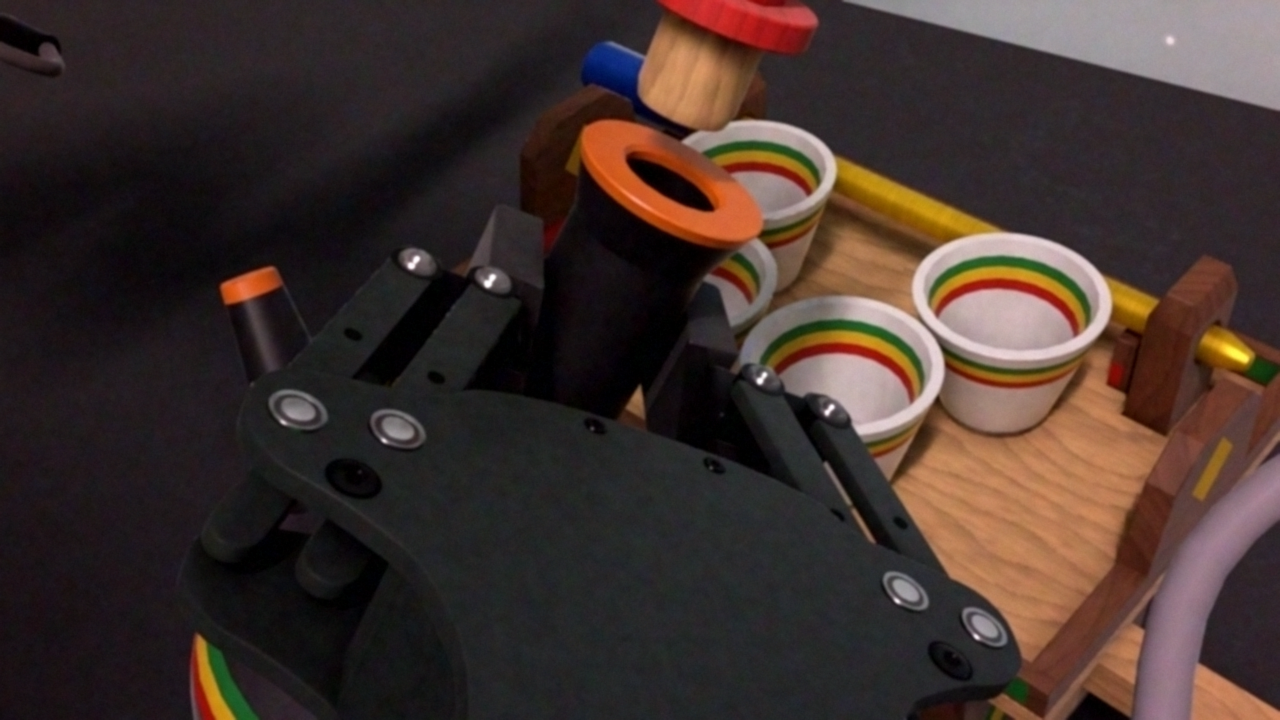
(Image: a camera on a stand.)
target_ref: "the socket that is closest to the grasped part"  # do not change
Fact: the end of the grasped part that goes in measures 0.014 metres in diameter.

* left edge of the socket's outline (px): (627, 150)
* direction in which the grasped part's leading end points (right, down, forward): [-0.36, 0.82, 0.44]

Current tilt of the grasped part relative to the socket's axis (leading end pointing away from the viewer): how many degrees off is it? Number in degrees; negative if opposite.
-2
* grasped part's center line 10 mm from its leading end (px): (709, 42)
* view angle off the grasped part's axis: 74°
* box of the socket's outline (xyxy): [626, 146, 722, 209]
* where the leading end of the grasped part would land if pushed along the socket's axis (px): (652, 162)
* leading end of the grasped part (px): (680, 111)
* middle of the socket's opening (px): (675, 177)

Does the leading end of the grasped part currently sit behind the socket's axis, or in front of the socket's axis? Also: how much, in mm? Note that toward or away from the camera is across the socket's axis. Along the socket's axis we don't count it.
1 mm behind

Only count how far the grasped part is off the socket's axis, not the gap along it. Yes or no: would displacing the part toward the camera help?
Yes
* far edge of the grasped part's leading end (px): (688, 99)
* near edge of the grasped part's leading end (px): (673, 123)

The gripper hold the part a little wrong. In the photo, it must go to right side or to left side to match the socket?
Right side

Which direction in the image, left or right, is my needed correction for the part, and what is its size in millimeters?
Right, 4 mm

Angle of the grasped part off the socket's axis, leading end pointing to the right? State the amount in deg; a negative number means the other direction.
6

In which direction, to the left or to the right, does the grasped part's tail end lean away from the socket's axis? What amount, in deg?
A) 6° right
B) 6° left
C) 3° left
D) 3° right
B
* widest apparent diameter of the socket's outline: 108 px
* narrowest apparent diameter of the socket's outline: 39 px
